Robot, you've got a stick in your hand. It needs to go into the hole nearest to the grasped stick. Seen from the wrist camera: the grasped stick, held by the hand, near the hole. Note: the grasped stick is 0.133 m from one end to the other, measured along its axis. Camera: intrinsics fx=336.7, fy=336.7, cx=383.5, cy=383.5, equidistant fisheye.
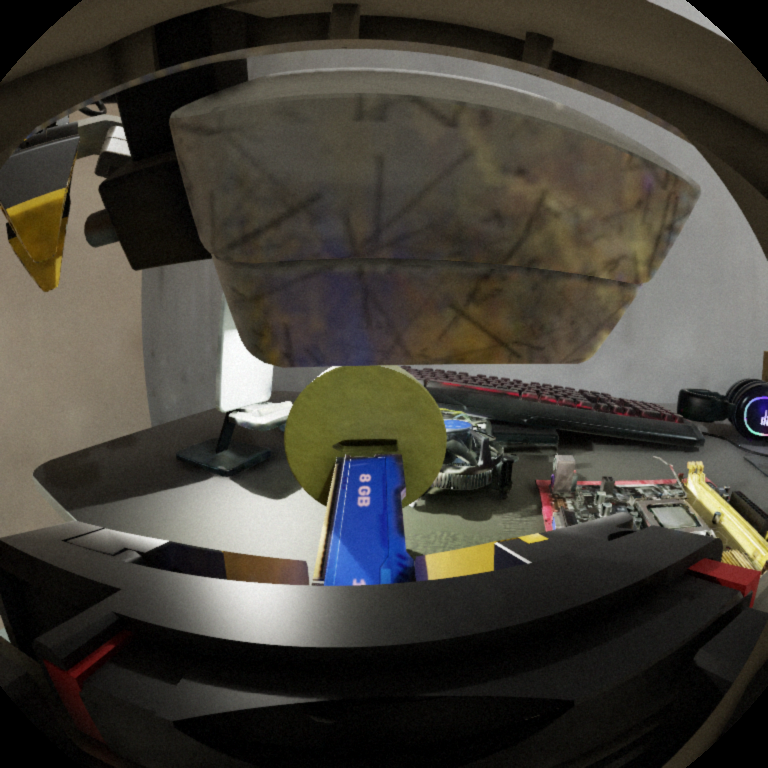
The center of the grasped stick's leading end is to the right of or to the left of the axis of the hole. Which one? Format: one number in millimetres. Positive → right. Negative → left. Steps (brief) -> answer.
Leading end at (368, 458), hole at (365, 446)
Gap along the axis ≈ 2.3 mm
Pushed straight in, it lands at (368, 456)
Its miss has a component of 4.0 px right
Scale that way ≈ 1.95 px/mm
Offset = 4.0 / 1.95 = 2.1 mm
Answer: 2.1
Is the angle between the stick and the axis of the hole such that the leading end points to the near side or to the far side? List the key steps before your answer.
If it were straight, the stick would be seen about 21° from end-on
It's seen about 32° from end-on
Its back end leans 32 - 21 = 11° to the far side, so its leading end points to the near side
Answer: Near side
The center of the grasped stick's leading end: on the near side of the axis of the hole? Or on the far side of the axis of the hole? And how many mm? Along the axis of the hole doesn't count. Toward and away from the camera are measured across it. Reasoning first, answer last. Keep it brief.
Leading end at (368, 458), hole at (365, 446)
Gap along the axis ≈ 2.3 mm
Pushed straight in, it lands at (368, 456)
Its miss has a component of 10.3 px to the far side
Scale that way ≈ 1.82 px/mm
Offset = 10.3 / 1.82 = 5.7 mm
Answer: 5.7 mm to the far side
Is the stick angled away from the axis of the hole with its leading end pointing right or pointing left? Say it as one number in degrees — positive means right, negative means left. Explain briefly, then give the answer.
Leading end at (368, 458)
50 mm back along its center line: (365, 525)
If it were straight, that would be at (368, 506)
The difference has a component of 2.8 px left
At about 2.66 px/mm, that's 2.8 / 2.66 = 1.1 mm
Its back end leans asin(1.1 / 50) = 1° that way, so its leading end points right
Answer: 1
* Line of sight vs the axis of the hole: 19°
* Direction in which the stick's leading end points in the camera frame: [-0.01, -0.33, 0.95]
